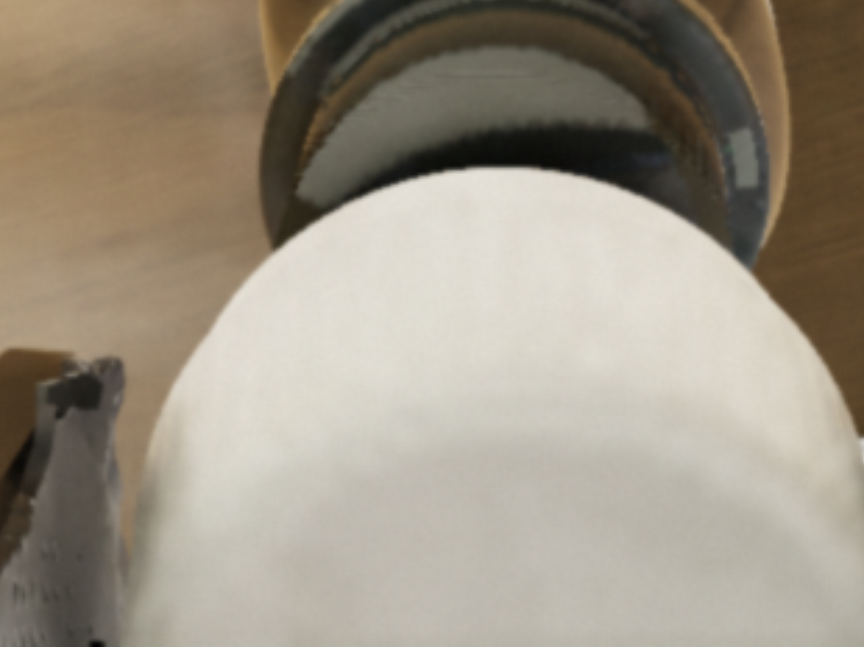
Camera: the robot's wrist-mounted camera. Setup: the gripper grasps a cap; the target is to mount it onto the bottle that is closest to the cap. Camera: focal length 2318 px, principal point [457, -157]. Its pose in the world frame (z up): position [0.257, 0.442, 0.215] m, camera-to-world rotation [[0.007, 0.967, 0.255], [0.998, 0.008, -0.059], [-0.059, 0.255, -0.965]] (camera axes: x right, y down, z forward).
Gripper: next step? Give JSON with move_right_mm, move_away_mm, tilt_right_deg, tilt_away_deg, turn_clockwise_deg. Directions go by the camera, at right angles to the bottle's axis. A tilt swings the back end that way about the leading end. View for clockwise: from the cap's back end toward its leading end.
{"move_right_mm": -0.6, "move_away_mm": -0.5, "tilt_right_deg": -4, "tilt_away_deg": 3, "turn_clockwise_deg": 0}
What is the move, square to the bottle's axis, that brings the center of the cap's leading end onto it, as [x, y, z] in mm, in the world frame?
[-0.5, -0.5, 0.0]
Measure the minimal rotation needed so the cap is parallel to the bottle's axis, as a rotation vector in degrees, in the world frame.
[4, 3, 0]
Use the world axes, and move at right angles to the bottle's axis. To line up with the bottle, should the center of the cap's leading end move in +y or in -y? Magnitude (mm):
0.5 mm -y
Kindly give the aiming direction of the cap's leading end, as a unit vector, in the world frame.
[0.04, -0.07, -1.00]
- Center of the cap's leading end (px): [499, 470]
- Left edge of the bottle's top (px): [265, 281]
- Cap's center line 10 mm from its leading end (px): [507, 589]
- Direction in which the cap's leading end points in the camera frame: [-0.01, -0.21, 0.98]
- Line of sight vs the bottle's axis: 26°
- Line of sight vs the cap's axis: 27°
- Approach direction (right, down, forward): [0.06, -0.26, 0.97]
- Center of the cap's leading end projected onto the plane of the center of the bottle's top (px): [512, 312]
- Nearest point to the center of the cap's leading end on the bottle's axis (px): [488, 460]
